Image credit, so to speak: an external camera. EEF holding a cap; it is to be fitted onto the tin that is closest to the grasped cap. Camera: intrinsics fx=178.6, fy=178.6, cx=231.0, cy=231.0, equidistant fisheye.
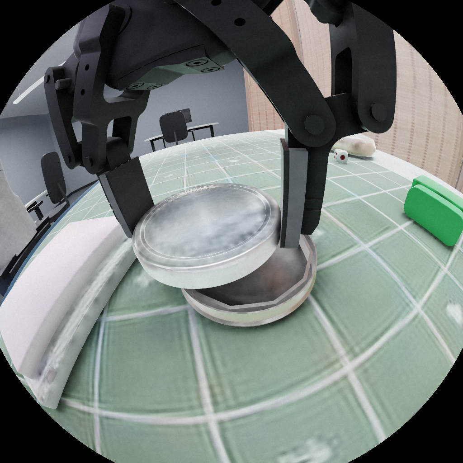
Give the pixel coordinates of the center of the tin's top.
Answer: (245, 248)
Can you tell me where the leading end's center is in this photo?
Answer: (206, 228)
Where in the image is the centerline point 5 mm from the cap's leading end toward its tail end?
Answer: (204, 219)
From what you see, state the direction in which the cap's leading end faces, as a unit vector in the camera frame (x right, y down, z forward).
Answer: [0.11, 0.79, 0.60]
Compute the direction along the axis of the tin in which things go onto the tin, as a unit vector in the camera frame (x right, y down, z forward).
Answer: [0.13, 0.80, 0.59]
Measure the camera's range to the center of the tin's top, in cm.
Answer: 8.0 cm
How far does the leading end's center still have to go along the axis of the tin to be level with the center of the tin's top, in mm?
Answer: 7.8 mm
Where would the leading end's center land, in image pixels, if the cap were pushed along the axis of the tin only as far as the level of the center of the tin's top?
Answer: (210, 241)
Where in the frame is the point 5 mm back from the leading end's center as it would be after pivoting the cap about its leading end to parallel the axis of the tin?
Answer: (204, 219)
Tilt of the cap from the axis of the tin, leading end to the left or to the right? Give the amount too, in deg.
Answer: left, 1°
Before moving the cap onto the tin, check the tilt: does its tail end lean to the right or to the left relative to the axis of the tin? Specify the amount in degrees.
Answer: right, 1°
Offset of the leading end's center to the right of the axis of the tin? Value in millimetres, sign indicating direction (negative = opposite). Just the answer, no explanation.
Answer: -15.4
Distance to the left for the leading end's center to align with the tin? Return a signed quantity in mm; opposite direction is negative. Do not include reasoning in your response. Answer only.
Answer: -15.4
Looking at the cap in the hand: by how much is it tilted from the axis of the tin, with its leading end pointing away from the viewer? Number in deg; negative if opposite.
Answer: 1
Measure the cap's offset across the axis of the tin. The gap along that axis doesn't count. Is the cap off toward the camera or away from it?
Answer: away
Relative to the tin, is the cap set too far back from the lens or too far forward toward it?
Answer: Too far back from the lens, 9.7 mm.
